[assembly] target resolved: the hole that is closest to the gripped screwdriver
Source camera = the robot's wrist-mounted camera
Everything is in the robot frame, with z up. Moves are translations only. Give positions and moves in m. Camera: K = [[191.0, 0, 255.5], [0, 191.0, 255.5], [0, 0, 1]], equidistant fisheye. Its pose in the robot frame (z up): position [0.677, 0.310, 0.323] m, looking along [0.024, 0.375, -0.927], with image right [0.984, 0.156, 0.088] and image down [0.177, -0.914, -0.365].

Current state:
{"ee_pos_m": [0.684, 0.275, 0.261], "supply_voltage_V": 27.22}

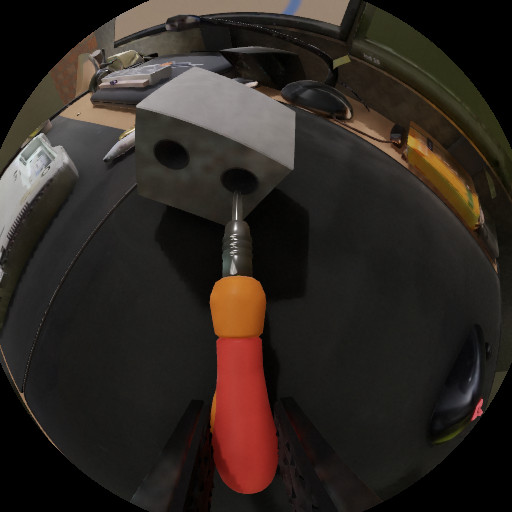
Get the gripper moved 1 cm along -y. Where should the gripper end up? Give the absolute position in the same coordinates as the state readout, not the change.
[0.684, 0.265, 0.261]
